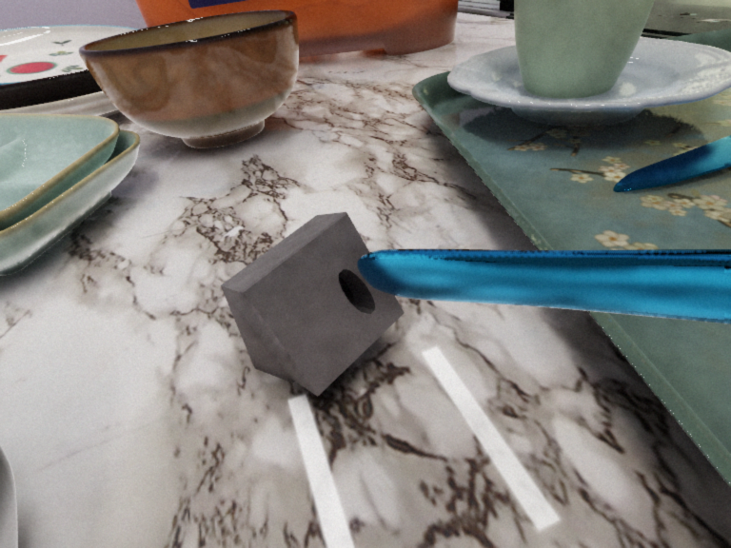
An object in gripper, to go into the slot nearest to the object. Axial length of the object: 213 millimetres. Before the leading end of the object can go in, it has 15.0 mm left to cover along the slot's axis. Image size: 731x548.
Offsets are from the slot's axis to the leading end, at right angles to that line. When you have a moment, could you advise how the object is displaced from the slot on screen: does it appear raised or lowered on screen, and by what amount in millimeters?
Raised, 5 mm
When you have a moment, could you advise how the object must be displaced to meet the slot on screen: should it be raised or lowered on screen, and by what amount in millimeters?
Lowered, 5 mm
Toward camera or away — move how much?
9 mm away from the camera.
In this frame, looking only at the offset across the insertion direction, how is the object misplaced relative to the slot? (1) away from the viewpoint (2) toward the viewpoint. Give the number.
2
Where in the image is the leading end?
[363, 273]
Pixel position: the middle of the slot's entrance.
[357, 292]
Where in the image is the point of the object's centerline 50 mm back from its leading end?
[596, 298]
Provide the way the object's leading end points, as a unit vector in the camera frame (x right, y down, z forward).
[-0.55, -0.06, 0.83]
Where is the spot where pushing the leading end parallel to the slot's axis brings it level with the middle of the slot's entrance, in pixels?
[330, 269]
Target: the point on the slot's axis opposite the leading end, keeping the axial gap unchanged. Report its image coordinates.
[392, 299]
